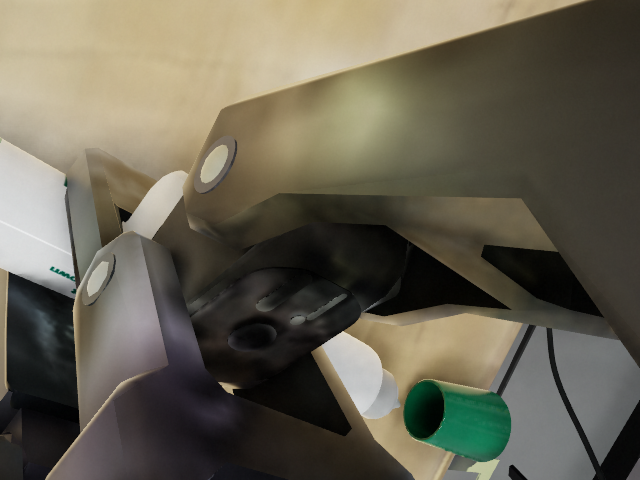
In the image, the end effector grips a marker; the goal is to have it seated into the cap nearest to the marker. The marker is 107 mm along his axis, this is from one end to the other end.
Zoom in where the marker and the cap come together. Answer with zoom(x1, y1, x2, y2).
zoom(300, 310, 470, 480)
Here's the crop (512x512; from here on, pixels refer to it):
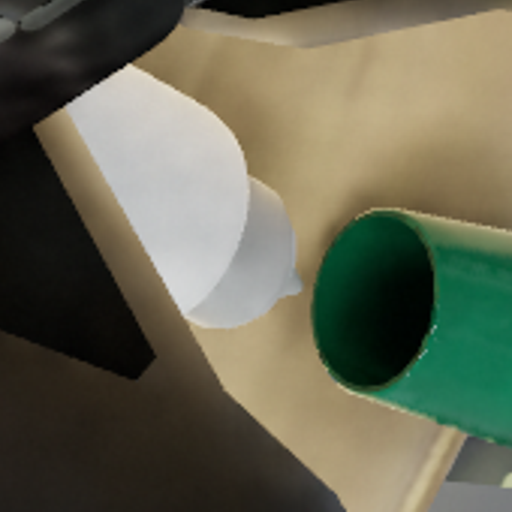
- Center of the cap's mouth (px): (372, 299)
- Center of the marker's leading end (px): (297, 286)
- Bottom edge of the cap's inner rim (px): (354, 385)
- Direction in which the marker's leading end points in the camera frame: [0.71, 0.47, 0.53]
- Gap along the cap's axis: 7 mm
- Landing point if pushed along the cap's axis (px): (364, 304)

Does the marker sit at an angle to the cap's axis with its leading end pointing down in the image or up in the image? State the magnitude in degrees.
8.2 degrees down

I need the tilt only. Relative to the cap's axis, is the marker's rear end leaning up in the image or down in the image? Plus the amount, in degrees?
8.2 degrees up

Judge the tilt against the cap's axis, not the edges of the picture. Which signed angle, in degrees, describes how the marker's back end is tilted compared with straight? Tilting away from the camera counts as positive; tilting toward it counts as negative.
-5.5°

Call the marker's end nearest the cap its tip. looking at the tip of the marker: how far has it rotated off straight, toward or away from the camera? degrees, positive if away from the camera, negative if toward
+5.5°

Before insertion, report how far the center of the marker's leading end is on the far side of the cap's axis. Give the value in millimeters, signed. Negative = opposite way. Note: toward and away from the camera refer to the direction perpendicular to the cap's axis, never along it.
1

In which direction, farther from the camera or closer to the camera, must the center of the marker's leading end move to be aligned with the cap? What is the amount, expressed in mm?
1 mm closer
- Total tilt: 9.9 degrees
